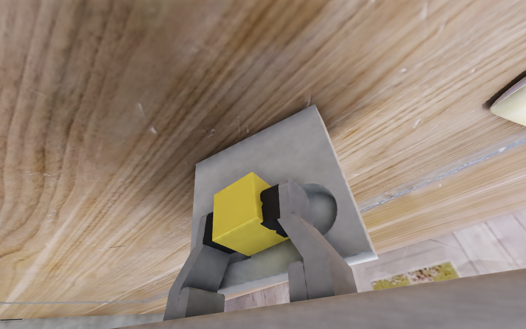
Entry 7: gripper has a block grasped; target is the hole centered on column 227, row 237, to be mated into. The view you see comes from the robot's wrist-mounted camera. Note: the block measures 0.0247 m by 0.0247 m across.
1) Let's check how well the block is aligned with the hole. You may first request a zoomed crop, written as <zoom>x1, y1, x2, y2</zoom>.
<zoom>150, 70, 390, 310</zoom>
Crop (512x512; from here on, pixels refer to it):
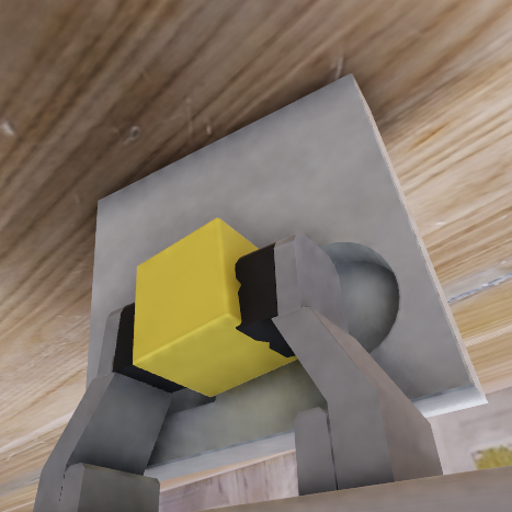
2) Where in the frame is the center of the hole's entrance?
(164,357)
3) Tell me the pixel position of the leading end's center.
(247,329)
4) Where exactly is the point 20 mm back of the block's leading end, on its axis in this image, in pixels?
(191,296)
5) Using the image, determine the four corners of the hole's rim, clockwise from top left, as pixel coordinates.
(122,322), (206,290), (216,401), (120,429)
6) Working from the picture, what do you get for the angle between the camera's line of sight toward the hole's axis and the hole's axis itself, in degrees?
41°
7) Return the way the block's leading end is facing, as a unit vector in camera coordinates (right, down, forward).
[0.60, 0.51, 0.62]
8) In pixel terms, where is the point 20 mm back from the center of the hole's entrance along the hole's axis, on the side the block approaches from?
(111,336)
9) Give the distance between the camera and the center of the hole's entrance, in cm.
13.6 cm
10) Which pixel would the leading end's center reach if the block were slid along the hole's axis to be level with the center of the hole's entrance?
(252,332)
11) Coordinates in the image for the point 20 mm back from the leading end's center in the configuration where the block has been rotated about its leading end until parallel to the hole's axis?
(199,302)
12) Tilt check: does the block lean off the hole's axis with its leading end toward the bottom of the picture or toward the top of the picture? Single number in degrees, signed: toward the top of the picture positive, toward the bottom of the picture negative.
-1
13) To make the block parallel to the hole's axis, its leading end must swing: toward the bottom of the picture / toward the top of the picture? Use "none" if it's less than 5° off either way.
none
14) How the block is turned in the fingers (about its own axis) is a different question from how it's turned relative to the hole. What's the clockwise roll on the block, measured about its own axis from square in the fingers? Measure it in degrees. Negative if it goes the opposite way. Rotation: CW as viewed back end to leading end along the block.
-7
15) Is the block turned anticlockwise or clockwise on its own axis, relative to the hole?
Anticlockwise
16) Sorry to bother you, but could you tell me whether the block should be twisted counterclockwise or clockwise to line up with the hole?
Clockwise
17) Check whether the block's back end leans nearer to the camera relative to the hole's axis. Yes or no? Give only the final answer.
No
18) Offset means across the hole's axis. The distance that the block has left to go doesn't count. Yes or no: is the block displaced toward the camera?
Yes
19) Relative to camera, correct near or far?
Far
